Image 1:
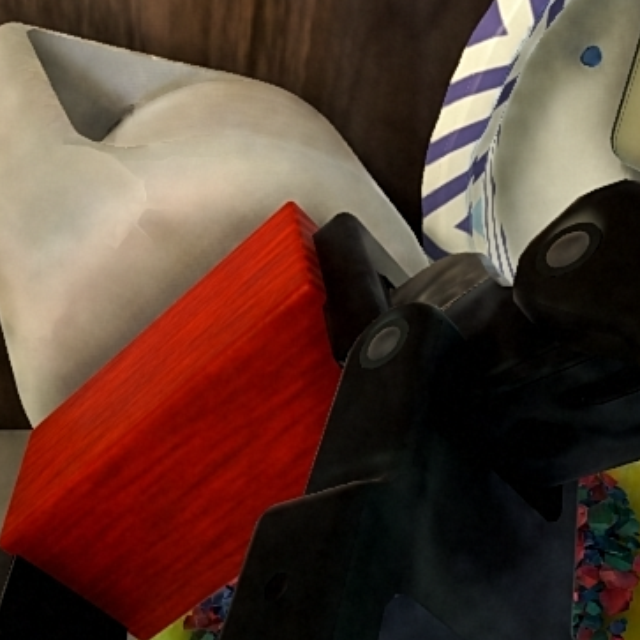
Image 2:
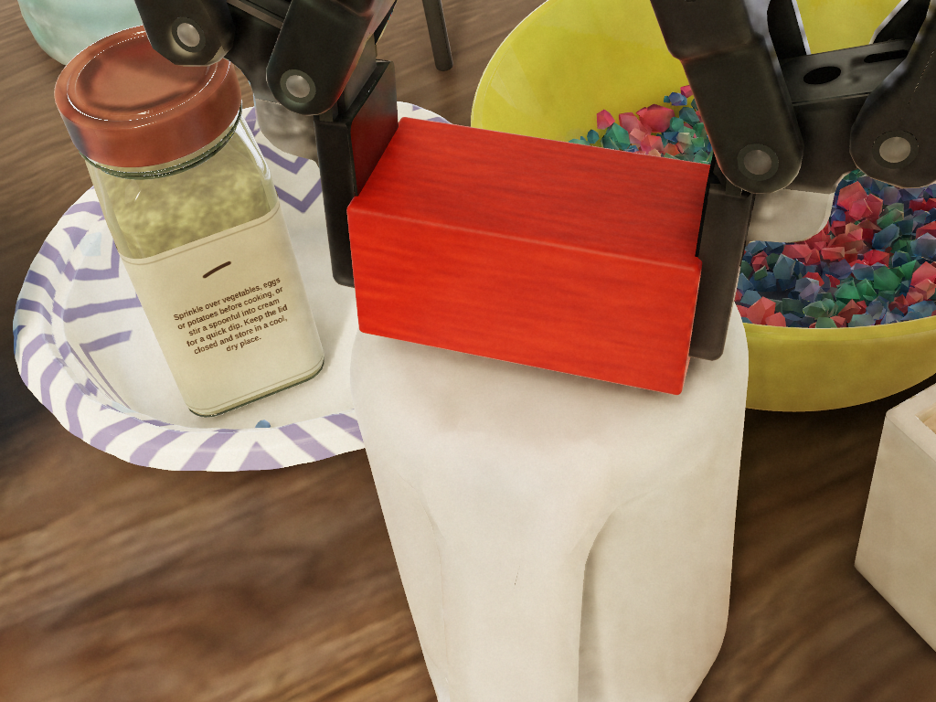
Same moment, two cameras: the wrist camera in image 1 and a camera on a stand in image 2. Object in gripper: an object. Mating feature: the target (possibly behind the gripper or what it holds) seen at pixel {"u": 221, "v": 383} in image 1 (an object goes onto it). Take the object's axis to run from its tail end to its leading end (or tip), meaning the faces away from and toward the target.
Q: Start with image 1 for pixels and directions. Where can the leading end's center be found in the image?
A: (214, 378)
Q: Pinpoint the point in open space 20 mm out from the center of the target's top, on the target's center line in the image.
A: (221, 438)
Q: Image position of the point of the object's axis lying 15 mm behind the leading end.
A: (215, 429)
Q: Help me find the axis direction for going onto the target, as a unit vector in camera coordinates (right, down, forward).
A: [-0.03, -0.43, 0.90]
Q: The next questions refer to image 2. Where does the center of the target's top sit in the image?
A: (547, 319)
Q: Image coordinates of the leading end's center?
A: (534, 312)
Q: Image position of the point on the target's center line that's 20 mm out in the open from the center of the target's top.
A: (539, 243)
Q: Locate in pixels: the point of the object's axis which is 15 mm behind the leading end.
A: (536, 250)
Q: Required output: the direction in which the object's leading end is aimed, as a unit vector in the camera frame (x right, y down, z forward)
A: [0.02, 0.72, 0.69]
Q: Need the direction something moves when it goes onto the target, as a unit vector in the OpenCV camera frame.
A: [0.11, 0.67, 0.73]
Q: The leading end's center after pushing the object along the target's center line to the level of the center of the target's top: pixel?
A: (536, 329)
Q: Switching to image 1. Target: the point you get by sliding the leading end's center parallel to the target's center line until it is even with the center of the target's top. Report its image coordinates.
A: (215, 367)
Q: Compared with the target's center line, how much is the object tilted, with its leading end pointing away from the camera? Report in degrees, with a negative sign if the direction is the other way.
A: -7
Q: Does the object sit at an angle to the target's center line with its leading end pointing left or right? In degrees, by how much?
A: 1° left
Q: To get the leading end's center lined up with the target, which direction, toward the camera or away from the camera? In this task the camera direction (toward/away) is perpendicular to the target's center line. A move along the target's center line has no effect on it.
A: away
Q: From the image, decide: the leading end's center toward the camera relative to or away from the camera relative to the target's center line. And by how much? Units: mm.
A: 3 mm toward
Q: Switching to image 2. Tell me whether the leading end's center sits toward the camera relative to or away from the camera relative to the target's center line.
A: toward
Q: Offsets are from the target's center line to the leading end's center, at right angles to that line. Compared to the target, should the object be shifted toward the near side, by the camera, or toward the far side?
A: Toward the far side, 2 mm.
